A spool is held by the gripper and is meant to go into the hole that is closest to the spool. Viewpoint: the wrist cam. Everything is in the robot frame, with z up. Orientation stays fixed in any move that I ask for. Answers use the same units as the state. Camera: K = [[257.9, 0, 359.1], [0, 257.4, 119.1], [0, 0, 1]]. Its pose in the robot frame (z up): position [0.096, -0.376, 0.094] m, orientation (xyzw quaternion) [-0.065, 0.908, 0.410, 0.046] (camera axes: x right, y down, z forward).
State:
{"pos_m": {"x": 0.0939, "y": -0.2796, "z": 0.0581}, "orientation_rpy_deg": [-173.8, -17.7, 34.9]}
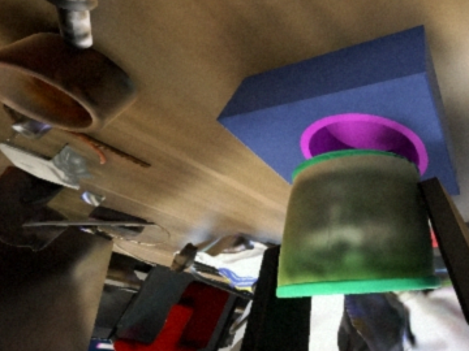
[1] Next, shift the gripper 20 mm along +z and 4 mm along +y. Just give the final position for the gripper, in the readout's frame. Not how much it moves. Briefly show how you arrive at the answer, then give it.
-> Now at {"x": 0.0939, "y": -0.2796, "z": 0.0581}
Move by {"x": 0.0000, "y": 0.0040, "z": 0.0200}
x: 0.0939 + 0.0000 = 0.0939
y: -0.2796 + 0.0040 = -0.2756
z: 0.0581 + 0.0200 = 0.0781
Answer: {"x": 0.0939, "y": -0.2756, "z": 0.0781}
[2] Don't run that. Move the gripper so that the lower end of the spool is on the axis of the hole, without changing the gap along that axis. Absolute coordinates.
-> {"x": 0.0925, "y": -0.2705, "z": 0.0581}
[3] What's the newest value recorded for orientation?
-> [-173.8, -17.7, 34.9]
